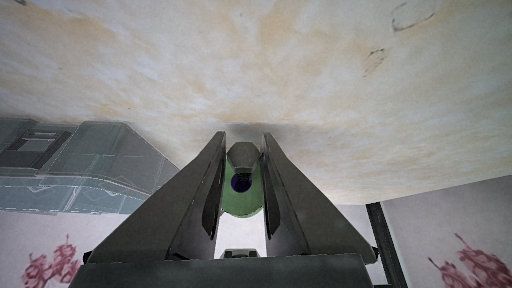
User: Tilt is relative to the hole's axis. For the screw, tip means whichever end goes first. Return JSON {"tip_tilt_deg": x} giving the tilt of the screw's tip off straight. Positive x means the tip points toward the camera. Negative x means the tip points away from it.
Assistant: {"tip_tilt_deg": 8}
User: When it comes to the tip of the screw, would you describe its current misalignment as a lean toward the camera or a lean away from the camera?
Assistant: Toward
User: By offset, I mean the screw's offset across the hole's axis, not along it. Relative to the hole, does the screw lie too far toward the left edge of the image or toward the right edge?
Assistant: It lies too far toward the right edge.
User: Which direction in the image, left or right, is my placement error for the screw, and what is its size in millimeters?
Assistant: Right, 4.4 mm
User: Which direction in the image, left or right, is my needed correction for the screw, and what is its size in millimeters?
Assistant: Left, 4.4 mm
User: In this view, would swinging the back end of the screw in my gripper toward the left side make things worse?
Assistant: No
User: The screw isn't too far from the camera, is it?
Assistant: Yes, it is.
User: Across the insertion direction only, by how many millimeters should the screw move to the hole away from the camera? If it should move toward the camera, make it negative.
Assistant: -4.6 mm
